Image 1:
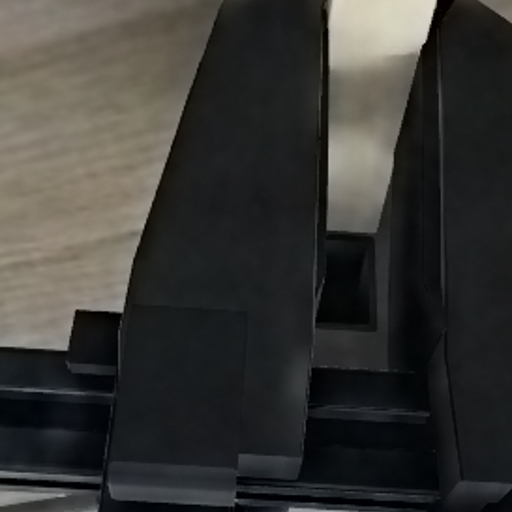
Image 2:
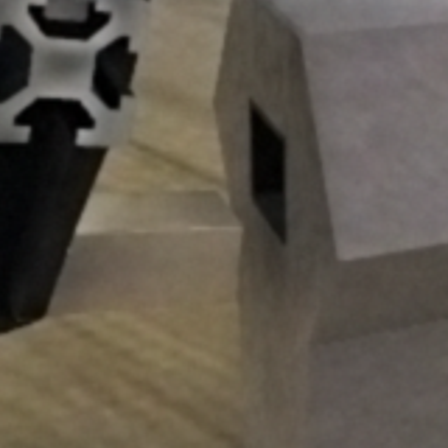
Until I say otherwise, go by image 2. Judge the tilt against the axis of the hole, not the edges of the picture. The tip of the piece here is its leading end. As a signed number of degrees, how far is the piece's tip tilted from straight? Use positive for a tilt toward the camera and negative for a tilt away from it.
-5°
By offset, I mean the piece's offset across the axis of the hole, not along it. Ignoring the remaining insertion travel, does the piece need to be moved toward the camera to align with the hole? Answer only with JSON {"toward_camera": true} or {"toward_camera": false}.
{"toward_camera": true}
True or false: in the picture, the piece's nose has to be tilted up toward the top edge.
True
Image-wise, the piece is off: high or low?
Low
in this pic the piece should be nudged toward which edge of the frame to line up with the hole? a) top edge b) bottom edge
a
